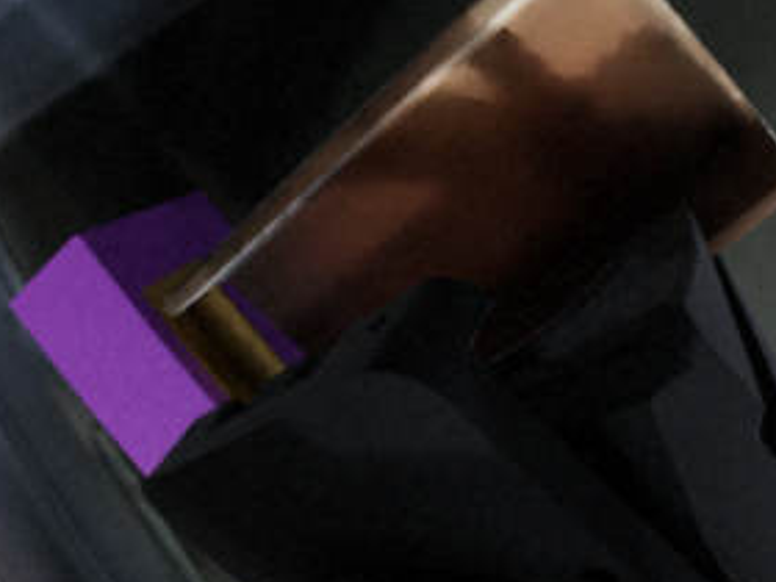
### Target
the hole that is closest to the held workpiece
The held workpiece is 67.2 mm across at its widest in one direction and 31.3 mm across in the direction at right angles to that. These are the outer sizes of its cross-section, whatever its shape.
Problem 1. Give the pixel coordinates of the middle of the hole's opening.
(263, 384)
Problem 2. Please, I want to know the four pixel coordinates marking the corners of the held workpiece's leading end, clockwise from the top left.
(213, 249), (387, 418), (358, 492), (159, 306)
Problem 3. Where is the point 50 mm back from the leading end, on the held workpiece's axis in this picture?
(420, 259)
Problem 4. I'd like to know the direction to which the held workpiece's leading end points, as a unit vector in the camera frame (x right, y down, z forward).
[-0.68, 0.59, 0.43]
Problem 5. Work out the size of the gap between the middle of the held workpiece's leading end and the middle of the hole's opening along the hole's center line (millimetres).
10.1 mm
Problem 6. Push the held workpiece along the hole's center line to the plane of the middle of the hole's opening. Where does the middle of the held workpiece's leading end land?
(255, 389)
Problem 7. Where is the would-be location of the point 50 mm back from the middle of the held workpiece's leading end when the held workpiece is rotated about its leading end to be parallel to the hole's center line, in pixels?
(432, 251)
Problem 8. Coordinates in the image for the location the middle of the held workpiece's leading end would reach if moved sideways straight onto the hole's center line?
(290, 364)
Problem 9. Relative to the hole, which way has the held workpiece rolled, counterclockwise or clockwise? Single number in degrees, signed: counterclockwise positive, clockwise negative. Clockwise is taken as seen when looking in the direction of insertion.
8
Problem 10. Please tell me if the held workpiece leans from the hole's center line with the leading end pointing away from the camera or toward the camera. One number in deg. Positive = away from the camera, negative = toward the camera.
12
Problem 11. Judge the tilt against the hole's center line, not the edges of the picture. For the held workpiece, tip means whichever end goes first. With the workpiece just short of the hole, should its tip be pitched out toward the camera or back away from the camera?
Out toward the camera
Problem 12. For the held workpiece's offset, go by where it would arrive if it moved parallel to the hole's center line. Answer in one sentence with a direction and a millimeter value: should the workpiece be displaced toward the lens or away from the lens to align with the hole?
It should be displaced 5.2 mm away from the lens.
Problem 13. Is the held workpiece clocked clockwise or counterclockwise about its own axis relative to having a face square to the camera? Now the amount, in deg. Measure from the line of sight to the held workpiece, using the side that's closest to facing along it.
Counterclockwise, 13 degrees
